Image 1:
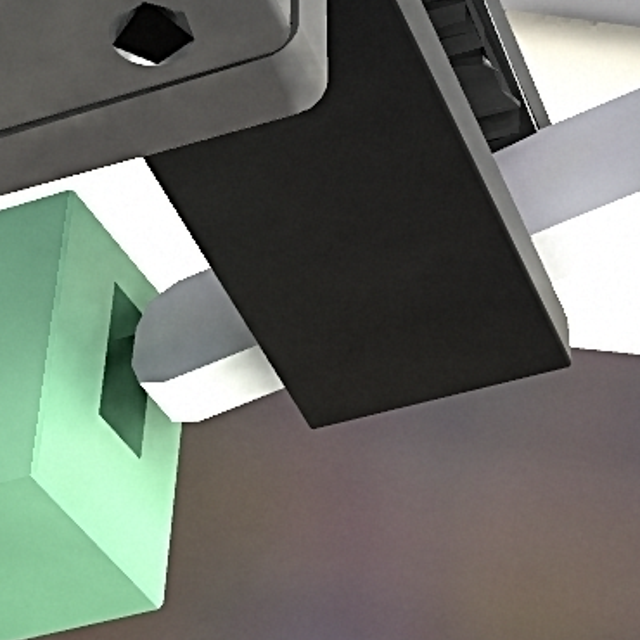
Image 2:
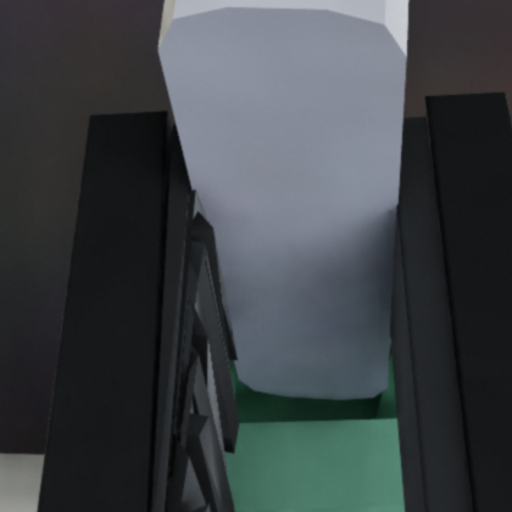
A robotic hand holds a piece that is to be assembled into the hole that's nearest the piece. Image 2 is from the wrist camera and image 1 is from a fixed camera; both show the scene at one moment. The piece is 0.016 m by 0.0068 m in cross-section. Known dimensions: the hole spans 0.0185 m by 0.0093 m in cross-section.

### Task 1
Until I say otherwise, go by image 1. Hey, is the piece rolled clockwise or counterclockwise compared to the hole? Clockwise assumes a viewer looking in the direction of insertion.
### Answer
Clockwise
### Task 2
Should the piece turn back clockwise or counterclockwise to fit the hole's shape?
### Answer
counterclockwise
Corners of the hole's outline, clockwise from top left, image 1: (114, 281), (155, 328), (140, 460), (98, 413)
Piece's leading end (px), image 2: (315, 369)
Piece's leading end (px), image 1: (150, 365)
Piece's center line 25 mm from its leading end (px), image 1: (344, 287)
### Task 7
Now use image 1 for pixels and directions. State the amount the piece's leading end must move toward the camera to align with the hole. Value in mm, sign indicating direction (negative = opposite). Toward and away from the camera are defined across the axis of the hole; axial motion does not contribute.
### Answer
0
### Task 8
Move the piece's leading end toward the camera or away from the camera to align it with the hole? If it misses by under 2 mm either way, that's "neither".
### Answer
neither
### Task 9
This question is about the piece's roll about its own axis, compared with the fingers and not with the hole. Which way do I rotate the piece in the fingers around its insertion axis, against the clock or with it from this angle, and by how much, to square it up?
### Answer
Against the clock, 6°
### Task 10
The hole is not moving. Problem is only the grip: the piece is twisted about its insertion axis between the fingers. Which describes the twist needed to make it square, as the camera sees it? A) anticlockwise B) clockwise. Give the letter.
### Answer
A
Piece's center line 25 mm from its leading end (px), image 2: (308, 281)
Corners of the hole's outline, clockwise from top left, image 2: (233, 347), (393, 342), (401, 418), (236, 423)
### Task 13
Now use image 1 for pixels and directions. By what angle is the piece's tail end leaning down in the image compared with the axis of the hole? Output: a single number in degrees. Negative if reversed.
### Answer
-6
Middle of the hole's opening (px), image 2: (316, 382)
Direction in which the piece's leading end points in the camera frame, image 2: [0.08, 0.47, 0.88]
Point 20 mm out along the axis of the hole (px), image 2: (326, 302)
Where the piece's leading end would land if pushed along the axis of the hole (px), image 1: (129, 371)
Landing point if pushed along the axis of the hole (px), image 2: (314, 378)
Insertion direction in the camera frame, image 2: [0.00, 0.54, 0.84]
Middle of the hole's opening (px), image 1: (127, 370)
